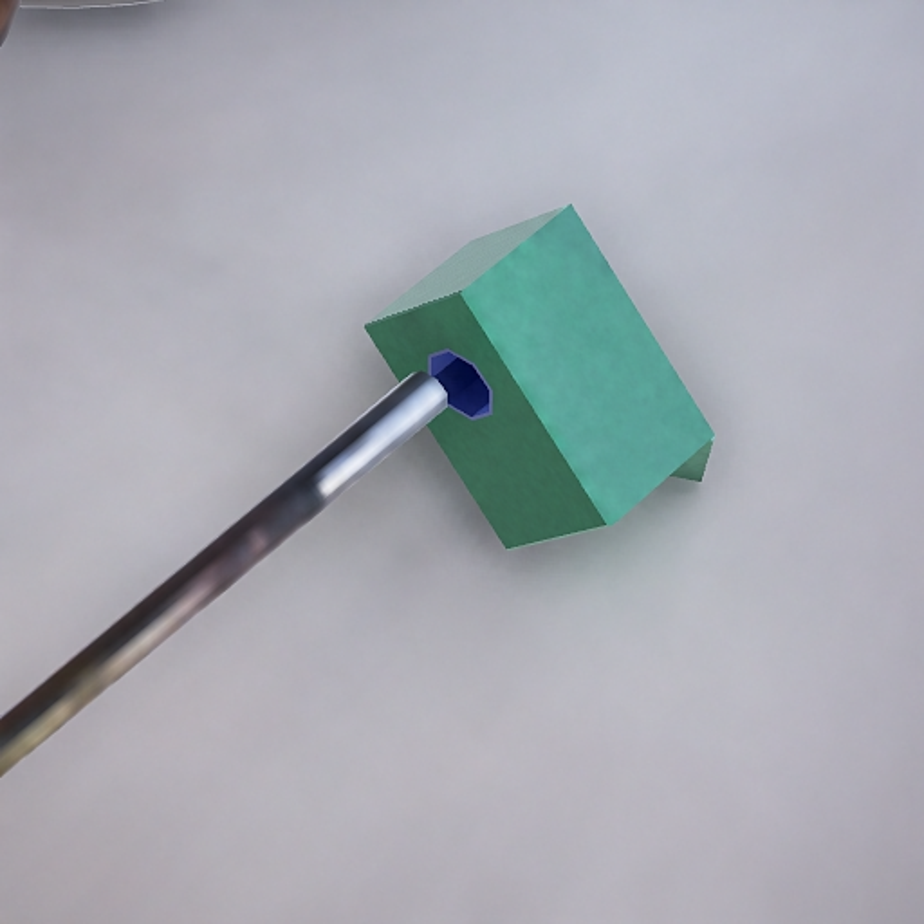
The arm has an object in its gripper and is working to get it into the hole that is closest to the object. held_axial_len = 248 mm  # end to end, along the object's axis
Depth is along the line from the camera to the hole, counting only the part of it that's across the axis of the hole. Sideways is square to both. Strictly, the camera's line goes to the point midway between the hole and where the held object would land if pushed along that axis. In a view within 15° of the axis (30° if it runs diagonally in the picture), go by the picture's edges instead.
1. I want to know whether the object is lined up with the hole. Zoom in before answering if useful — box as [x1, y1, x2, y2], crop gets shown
[320, 290, 540, 510]
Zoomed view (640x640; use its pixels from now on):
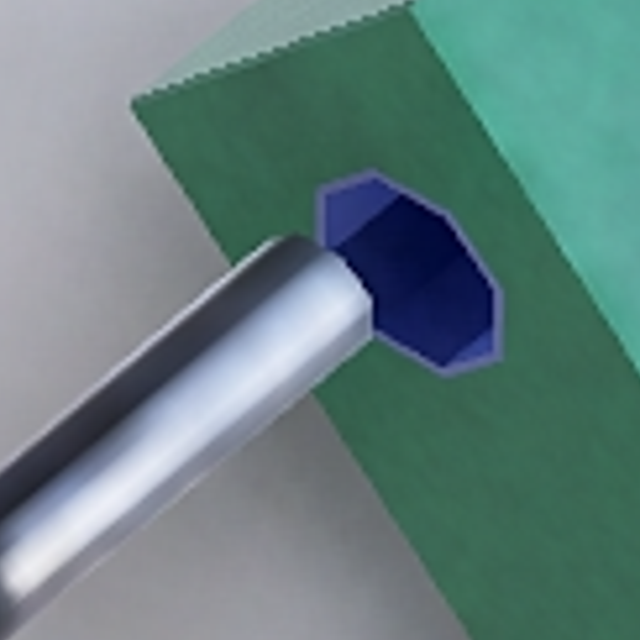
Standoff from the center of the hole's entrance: 6.6 mm

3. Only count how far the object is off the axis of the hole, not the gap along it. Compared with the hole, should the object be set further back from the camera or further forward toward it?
Further back

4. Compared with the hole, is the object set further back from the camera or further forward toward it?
Further forward
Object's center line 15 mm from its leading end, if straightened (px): (146, 430)
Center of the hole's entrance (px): (409, 273)
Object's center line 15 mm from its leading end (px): (144, 434)
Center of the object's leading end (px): (325, 284)
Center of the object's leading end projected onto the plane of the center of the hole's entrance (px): (403, 220)
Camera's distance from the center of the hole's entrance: 59.9 cm

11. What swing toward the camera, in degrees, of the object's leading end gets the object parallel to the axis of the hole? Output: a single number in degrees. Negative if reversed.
-2
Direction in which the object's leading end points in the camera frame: [0.66, -0.56, 0.50]

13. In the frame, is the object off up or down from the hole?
up

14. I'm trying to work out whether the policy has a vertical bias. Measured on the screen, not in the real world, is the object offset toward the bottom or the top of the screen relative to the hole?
Top
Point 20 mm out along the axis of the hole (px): (173, 466)
